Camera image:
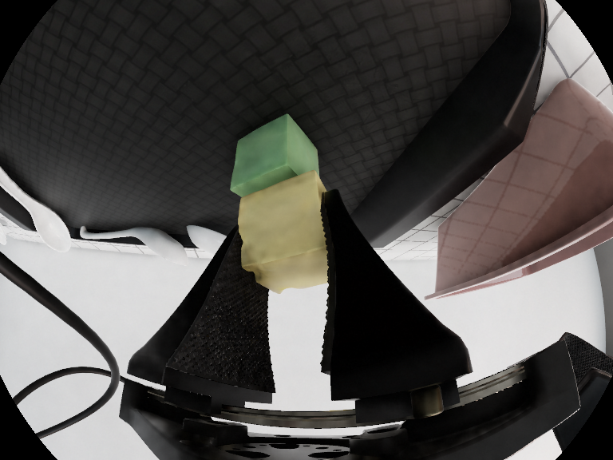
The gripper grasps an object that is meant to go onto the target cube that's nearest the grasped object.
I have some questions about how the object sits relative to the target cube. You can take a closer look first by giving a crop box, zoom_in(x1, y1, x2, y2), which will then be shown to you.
zoom_in(200, 130, 400, 330)
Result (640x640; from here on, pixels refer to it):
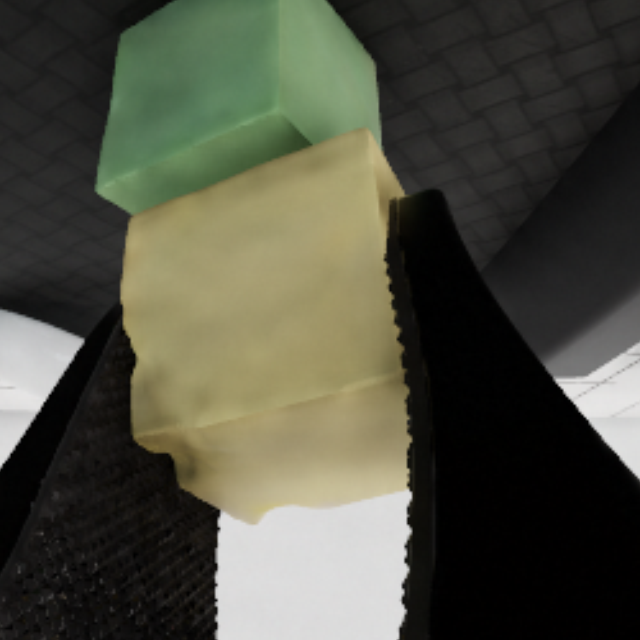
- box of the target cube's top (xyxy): [91, 113, 391, 274]
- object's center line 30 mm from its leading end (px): x=310, y=431
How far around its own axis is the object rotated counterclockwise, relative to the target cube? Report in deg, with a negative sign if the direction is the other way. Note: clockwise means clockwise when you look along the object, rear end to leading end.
-7
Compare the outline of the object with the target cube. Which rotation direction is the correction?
Counterclockwise
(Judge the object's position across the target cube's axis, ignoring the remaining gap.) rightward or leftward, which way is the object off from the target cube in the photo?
rightward
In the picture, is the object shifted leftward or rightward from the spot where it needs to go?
It's shifted rightward.
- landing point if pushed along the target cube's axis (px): x=294, y=182
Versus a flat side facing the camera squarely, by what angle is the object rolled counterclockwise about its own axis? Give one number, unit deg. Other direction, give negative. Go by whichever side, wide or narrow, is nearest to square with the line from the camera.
22
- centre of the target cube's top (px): x=245, y=207
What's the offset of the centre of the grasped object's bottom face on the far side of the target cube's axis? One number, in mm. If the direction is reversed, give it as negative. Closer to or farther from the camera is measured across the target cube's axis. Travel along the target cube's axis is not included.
-7
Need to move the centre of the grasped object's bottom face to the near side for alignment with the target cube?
no
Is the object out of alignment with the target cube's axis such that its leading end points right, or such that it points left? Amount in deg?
left, 1 degree
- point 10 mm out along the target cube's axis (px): x=245, y=264
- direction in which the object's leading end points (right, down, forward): [-0.09, -0.84, 0.54]
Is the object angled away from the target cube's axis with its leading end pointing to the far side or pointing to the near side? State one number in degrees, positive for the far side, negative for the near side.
10
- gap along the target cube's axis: 10 mm
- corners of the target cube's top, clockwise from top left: x=91, y=195, x=279, y=113, x=391, y=220, x=222, y=274
